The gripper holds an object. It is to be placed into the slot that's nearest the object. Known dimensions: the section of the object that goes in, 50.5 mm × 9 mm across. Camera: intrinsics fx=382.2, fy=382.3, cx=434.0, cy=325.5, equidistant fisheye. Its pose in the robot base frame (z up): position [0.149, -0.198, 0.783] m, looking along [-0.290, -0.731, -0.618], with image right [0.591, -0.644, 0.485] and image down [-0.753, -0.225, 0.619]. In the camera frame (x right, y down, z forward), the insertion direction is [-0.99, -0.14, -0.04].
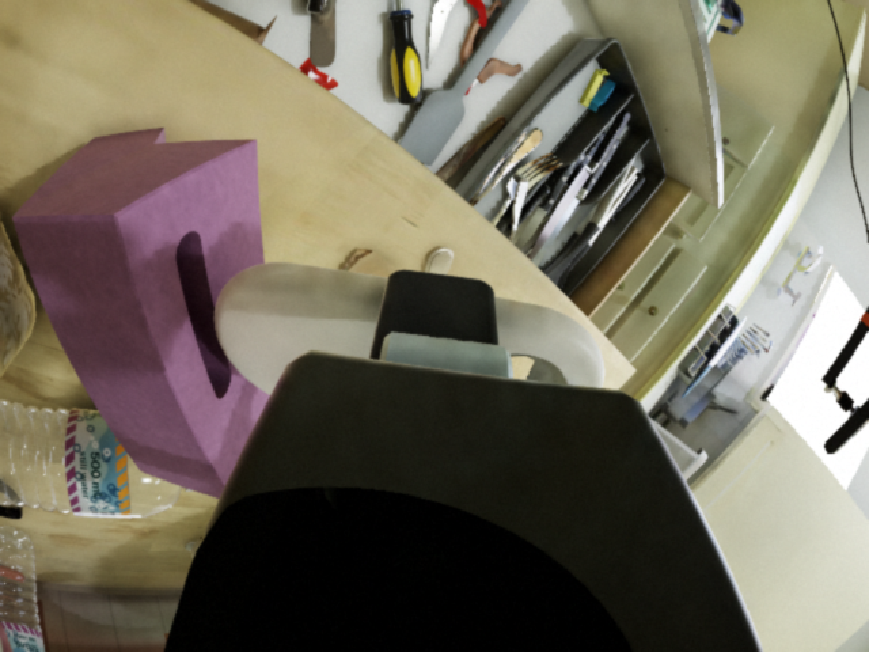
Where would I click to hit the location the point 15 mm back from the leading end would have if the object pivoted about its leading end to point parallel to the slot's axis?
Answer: (266, 337)
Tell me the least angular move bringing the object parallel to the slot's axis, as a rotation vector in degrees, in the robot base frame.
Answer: [3, 2, 0]
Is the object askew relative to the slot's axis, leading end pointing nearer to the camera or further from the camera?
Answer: further
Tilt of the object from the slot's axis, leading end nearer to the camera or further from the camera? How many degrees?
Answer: 2.0 degrees further
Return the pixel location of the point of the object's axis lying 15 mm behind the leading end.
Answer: (265, 340)
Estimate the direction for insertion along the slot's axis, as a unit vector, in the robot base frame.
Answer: [-0.47, 0.70, -0.54]
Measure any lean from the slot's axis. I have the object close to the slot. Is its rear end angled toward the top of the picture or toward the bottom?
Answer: Bottom
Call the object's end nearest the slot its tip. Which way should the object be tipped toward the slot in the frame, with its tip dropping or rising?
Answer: dropping
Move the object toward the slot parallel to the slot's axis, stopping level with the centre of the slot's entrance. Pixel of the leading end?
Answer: (214, 328)
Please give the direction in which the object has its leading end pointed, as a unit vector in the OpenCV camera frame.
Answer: [-0.98, -0.18, 0.00]
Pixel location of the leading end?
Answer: (219, 329)
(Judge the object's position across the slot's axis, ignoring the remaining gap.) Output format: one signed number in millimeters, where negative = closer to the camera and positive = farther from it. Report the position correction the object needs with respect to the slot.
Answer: -5.2
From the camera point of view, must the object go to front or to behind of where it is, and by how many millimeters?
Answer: To front, 5.2 mm
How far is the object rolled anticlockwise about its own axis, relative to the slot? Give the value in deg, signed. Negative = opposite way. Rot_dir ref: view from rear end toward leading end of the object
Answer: 6.0
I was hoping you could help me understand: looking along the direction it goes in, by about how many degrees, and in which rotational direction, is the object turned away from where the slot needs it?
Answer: 6.0° counterclockwise
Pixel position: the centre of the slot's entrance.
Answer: (205, 325)
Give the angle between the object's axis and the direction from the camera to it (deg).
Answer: 58.8
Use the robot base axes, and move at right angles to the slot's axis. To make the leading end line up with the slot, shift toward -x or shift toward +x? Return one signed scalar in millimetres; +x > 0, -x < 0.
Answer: 2.5
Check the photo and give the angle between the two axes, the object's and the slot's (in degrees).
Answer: 3.4
